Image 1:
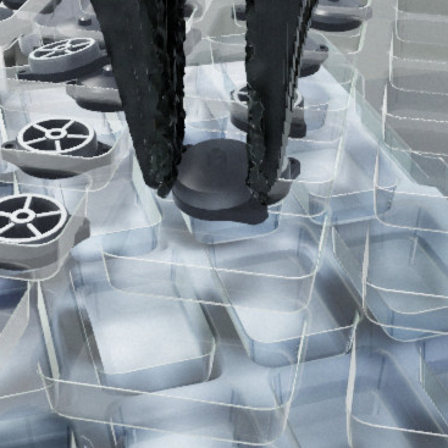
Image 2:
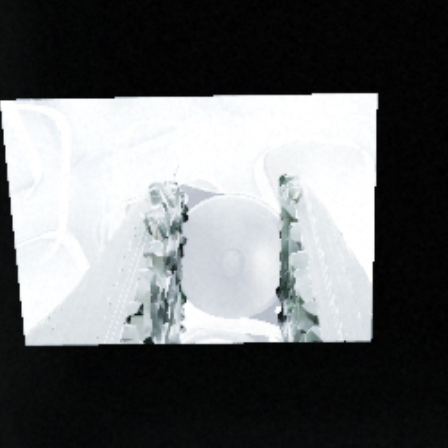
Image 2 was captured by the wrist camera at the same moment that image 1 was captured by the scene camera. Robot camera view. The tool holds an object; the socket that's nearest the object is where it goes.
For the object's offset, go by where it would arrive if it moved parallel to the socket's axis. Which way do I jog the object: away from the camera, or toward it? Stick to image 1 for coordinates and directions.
toward
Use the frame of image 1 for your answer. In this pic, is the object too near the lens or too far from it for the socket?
Too far
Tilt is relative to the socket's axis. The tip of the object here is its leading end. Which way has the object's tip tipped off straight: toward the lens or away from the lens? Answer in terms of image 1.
Away from the lens, by 7.7°.
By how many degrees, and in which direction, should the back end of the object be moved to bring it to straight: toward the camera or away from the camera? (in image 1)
7.7°, away from the camera
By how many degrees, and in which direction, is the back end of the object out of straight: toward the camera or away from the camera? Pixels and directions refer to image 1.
7.7°, toward the camera
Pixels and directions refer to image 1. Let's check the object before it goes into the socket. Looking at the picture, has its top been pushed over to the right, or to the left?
Left
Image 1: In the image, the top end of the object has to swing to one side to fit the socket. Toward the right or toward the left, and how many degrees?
Toward the right, 6.0°
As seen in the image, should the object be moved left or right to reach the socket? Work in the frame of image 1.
Left
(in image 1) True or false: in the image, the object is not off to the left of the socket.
True
